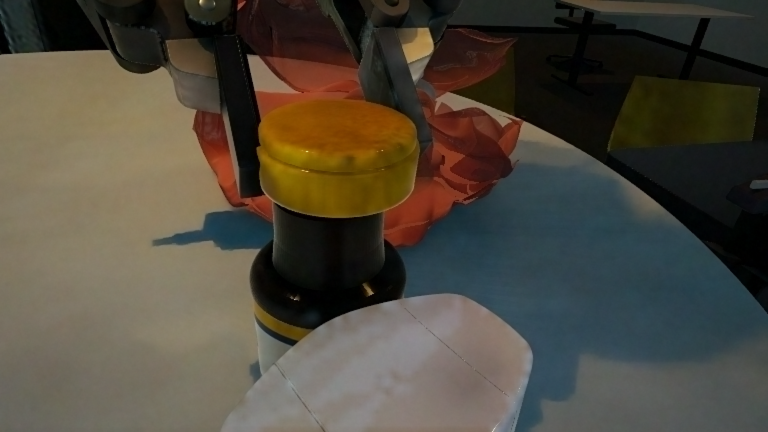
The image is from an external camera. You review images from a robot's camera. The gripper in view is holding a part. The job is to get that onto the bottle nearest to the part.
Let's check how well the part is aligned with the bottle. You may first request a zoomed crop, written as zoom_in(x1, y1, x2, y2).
zoom_in(240, 60, 470, 290)
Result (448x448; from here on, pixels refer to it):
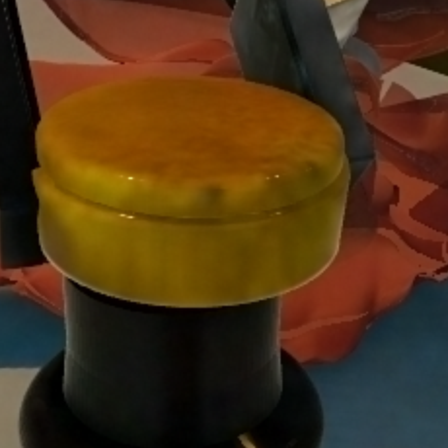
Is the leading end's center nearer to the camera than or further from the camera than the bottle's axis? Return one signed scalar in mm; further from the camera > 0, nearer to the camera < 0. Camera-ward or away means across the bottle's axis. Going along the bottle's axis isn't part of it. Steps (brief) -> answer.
Leading end at [191, 229], bottle at [173, 256]
Gap along the axis ≈ 7.2 mm
Pushed straight on, it lands at [191, 276]
Its miss has a component of 19.6 px nearer to the camera
Scale that way ≈ 3.45 px/mm
Offset = 19.6 / 3.45 = 5.7 mm
So: -5.7
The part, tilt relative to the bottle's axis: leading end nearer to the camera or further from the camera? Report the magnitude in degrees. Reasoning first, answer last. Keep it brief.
If it were straight, the part would be seen about 63° from end-on
It's seen about 63° from end-on
Its upper end leans 63 - 63 = 0°
So: 0 degrees
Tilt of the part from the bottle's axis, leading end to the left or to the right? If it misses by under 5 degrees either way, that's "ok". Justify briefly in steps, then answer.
Leading end at [191, 229]
10 mm back along its center line: [192, 160]
If it were straight, that would be at [191, 160]
The difference has a component of 0.4 px to the right
At about 7.79 px/mm, that's 0.4 / 7.79 = 0.1 mm
Its upper end leans asin(0.1 / 10) = 1° that way, so its leading end points to the left
So: ok
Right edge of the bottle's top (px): [284, 257]
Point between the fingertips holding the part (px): [186, 223]
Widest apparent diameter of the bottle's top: 223 px
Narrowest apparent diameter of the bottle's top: 106 px
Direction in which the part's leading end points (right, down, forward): [-0.06, 0.85, 0.52]
